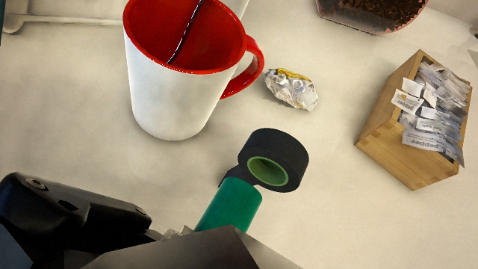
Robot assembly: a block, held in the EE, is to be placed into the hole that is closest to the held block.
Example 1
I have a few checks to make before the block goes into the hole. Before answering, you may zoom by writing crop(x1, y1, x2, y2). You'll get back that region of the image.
crop(190, 90, 360, 260)
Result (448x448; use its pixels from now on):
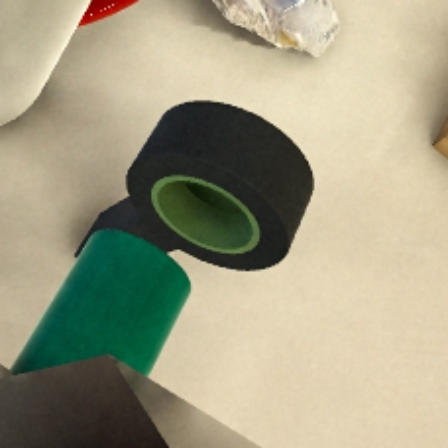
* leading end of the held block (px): (141, 262)
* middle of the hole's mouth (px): (204, 216)
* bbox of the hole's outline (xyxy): [157, 180, 252, 249]
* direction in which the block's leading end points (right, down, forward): [0.47, -0.72, 0.52]
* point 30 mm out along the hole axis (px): (158, 304)
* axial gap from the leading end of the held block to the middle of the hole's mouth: 27.9 mm
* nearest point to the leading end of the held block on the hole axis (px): (161, 297)
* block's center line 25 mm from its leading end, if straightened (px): (93, 349)
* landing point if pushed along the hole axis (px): (187, 180)
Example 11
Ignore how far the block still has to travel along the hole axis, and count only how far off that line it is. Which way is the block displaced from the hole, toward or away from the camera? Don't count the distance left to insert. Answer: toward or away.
toward
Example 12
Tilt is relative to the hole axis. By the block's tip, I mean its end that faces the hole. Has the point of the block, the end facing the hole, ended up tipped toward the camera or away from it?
Toward the camera
